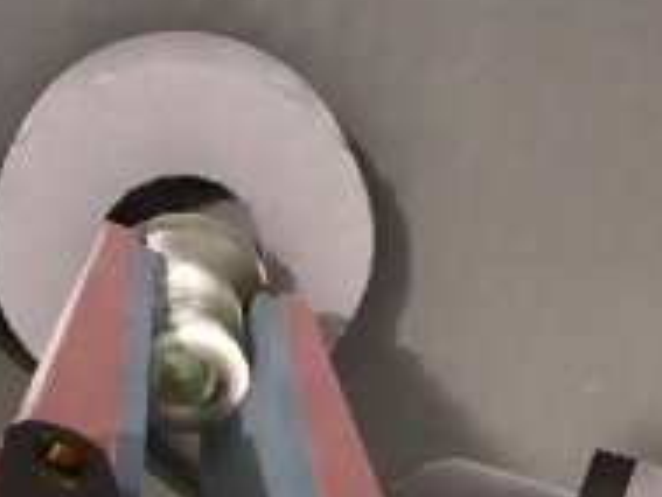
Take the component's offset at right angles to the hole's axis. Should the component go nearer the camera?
Yes
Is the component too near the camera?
No
